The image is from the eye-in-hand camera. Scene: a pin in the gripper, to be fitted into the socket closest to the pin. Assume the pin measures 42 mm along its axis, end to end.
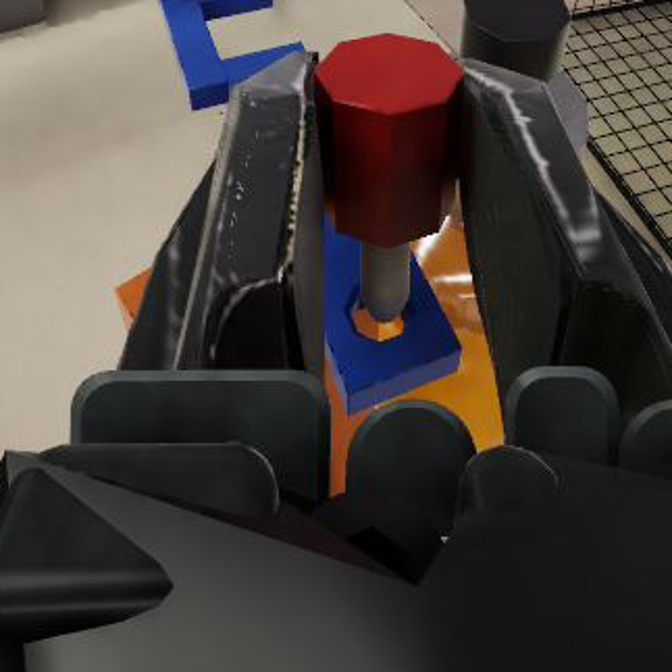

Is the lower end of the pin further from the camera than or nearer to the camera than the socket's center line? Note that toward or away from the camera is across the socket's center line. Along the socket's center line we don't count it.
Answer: nearer
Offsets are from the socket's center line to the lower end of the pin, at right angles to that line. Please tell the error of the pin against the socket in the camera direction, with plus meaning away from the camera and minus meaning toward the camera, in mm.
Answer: -2 mm
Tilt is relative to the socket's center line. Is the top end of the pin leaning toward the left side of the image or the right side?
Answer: Left side
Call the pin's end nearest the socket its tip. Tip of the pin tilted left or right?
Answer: Right
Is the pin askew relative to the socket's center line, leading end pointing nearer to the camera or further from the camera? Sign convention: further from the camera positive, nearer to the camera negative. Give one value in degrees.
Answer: -9.1
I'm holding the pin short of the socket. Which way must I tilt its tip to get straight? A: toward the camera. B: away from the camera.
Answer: B
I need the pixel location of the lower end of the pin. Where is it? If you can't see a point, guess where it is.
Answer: (383, 313)
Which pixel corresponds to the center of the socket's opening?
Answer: (379, 309)
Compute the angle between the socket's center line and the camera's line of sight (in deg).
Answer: 31.6
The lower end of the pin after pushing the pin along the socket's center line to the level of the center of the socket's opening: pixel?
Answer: (383, 323)
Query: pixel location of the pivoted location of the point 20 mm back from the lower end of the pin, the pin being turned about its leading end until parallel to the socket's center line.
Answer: (390, 226)
